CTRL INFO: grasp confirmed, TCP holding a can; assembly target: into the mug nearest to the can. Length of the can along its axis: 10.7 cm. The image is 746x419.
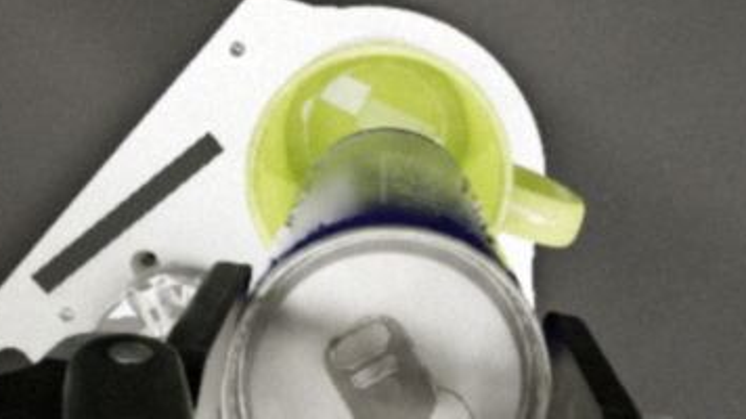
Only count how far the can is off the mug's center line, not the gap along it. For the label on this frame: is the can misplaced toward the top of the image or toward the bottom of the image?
Bottom
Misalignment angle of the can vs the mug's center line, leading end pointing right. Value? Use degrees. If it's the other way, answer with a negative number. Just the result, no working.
1
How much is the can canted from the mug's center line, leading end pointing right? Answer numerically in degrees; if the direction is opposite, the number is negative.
1
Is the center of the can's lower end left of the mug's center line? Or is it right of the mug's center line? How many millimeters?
0.7 mm right
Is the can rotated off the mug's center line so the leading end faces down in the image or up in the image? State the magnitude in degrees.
0 degrees
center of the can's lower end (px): (385, 216)
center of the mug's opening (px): (380, 177)
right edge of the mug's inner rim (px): (504, 175)
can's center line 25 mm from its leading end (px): (385, 242)
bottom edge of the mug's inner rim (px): (381, 300)
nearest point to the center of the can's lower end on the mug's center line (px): (383, 202)
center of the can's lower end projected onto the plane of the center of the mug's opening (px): (383, 189)
